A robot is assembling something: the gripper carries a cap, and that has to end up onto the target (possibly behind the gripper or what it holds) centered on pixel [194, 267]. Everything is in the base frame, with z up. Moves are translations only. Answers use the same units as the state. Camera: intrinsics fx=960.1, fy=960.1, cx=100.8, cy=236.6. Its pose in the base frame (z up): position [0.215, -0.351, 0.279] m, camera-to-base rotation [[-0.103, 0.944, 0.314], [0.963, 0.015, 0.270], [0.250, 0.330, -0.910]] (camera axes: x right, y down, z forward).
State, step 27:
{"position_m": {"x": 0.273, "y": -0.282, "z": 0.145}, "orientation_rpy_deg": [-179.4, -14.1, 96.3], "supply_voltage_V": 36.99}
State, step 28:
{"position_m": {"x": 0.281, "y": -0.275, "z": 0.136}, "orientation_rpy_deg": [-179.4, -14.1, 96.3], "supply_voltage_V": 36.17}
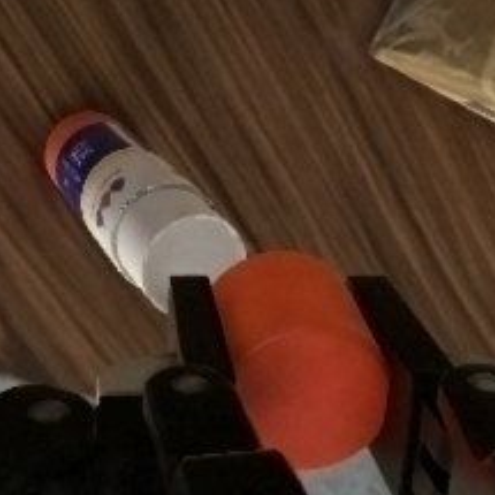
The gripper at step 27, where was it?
{"x": 0.273, "y": -0.282, "z": 0.145}
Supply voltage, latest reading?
36.17 V
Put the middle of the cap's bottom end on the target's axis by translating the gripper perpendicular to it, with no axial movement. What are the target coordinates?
{"x": 0.287, "y": -0.275, "z": 0.136}
